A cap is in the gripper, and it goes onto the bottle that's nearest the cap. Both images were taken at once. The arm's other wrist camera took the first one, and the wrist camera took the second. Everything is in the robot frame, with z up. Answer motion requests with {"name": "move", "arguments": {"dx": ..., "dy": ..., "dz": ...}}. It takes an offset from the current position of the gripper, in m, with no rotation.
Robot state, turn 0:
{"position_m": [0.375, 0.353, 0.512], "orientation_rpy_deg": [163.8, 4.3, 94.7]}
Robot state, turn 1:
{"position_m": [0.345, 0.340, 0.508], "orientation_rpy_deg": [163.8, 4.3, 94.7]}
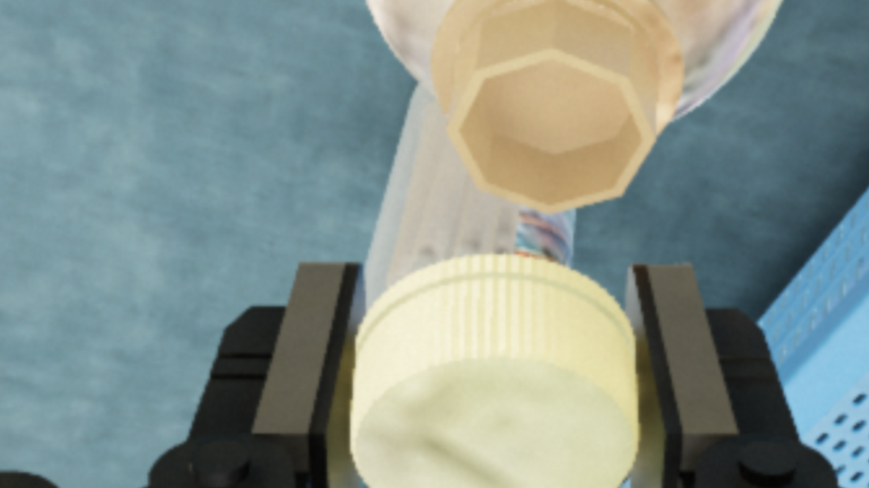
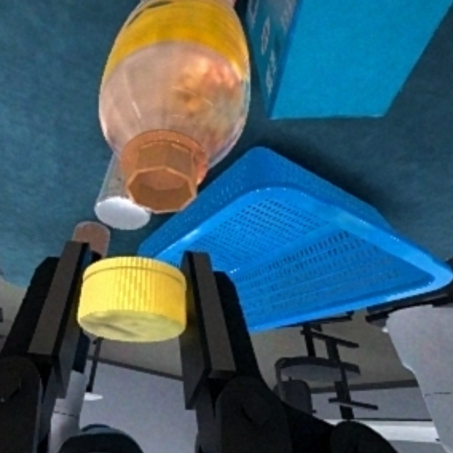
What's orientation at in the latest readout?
[163.8, 4.3, 94.7]
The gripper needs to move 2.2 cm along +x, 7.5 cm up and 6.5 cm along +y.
{"name": "move", "arguments": {"dx": 0.022, "dy": 0.065, "dz": 0.075}}
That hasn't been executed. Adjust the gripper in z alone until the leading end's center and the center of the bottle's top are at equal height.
{"name": "move", "arguments": {"dx": 0.000, "dy": 0.000, "dz": -0.031}}
